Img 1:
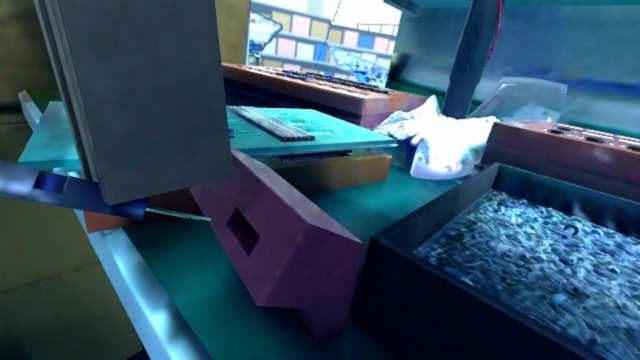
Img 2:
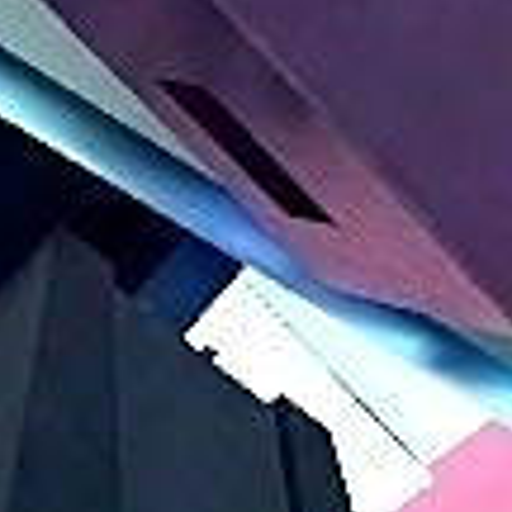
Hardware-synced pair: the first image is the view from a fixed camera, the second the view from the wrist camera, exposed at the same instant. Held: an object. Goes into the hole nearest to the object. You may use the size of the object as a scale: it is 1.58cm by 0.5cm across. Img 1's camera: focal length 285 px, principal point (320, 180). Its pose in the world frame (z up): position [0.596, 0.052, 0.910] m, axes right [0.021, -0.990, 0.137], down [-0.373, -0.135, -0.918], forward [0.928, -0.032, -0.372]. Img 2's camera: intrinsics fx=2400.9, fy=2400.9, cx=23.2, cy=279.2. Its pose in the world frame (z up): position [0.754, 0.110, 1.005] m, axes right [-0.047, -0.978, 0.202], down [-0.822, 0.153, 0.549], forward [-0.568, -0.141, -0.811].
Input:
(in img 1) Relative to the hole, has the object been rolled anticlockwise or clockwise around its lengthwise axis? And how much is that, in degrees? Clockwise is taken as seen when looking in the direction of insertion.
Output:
27° anticlockwise
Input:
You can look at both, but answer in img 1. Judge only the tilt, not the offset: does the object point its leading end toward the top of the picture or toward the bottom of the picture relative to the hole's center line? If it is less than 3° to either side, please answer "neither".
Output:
Up
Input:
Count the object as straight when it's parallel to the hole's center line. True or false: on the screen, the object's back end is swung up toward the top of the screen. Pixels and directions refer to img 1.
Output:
False
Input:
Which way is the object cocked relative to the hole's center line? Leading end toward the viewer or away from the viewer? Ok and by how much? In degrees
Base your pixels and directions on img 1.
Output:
0°
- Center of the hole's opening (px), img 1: (242, 230)
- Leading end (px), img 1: (198, 218)
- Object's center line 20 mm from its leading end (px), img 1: (101, 199)
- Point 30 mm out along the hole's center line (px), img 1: (121, 195)
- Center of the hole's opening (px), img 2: (247, 153)
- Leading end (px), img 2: (149, 303)
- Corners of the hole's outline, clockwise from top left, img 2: (151, 77), (204, 86), (339, 227), (286, 214)
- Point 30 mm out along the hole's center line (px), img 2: (13, 502)
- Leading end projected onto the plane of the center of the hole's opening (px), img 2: (248, 155)
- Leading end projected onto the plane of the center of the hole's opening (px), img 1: (242, 230)
